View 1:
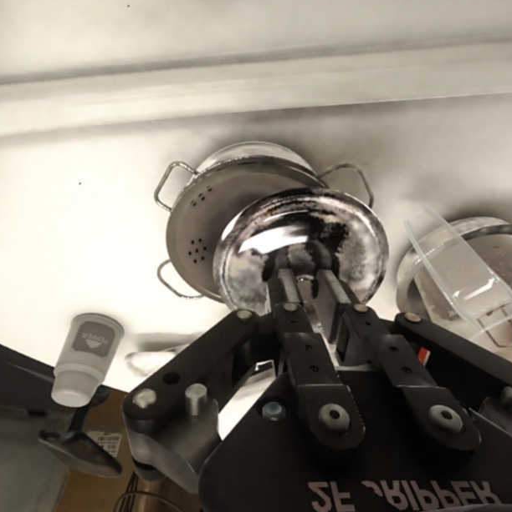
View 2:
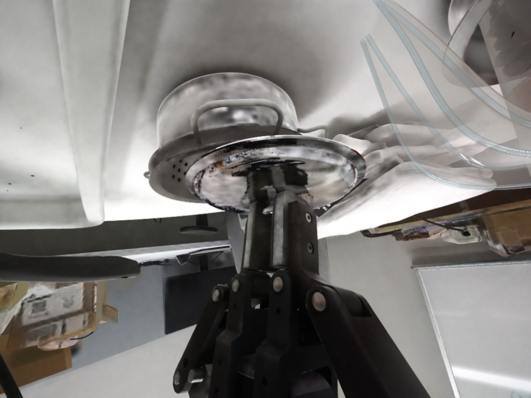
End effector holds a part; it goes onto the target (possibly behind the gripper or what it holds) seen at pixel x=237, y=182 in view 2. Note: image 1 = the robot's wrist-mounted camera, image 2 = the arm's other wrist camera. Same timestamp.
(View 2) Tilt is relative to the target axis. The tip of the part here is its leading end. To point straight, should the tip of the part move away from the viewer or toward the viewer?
toward
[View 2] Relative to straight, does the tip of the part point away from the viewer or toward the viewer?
away
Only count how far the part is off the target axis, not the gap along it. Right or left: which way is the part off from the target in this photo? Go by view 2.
It's off to the right.
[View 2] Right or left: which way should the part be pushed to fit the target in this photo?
It should be pushed to the left.
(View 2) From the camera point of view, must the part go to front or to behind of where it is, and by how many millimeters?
To behind, 12.8 mm
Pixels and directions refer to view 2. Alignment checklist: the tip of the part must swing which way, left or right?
left
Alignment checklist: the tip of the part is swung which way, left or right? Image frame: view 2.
right
